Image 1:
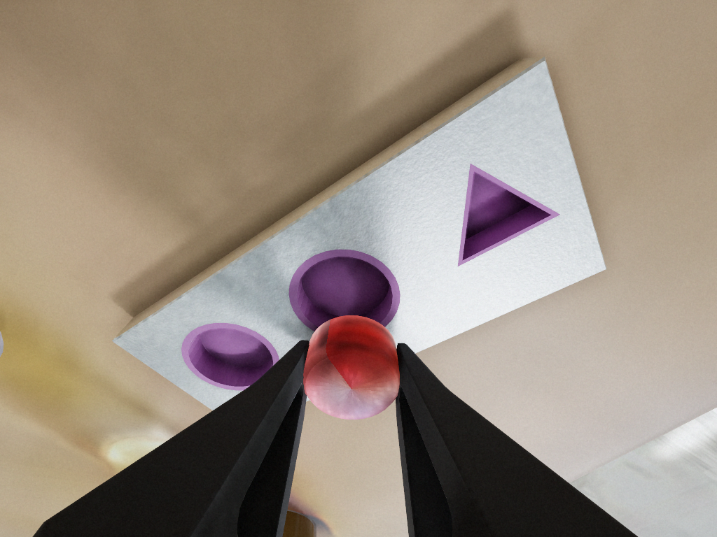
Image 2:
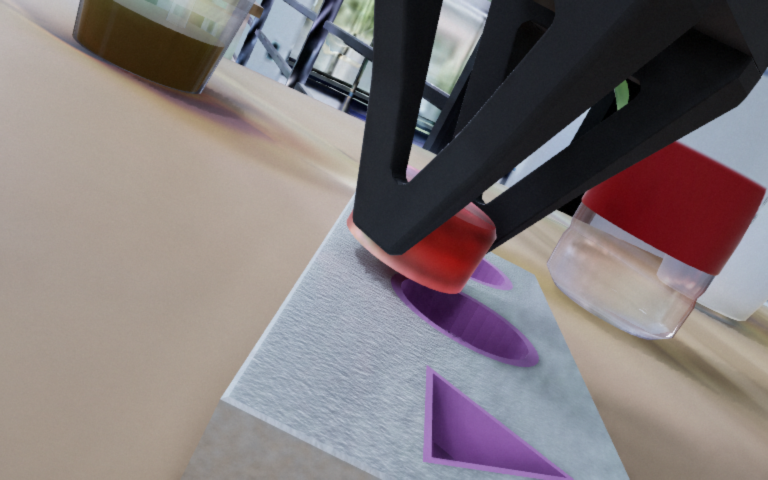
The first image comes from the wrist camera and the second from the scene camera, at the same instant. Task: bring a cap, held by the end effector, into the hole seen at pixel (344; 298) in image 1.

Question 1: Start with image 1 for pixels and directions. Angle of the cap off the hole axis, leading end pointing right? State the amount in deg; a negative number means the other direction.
0

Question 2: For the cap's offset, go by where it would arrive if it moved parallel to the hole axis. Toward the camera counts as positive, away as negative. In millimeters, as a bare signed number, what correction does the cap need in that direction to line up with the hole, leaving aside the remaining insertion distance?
20.5

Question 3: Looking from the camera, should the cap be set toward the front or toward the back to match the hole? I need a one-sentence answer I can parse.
It should be set toward the front.

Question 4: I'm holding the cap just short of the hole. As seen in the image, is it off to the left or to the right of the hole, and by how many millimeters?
To the right, 3.5 mm

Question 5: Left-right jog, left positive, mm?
3.5 mm

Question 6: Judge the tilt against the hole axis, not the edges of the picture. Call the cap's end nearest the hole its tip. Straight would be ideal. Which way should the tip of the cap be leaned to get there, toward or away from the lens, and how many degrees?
Toward the lens, 4°
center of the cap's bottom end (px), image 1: [352, 351]
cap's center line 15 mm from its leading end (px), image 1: [351, 383]
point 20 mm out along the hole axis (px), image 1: [342, 340]
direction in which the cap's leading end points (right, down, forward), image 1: [0.00, -0.46, 0.89]
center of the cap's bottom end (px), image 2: [405, 253]
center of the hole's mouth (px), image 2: [464, 317]
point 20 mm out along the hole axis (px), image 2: [507, 243]
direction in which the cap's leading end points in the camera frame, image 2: [-0.51, 0.82, 0.28]
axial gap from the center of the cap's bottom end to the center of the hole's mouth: 0.0048 m
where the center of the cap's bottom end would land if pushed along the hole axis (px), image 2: [396, 269]
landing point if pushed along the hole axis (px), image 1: [353, 342]
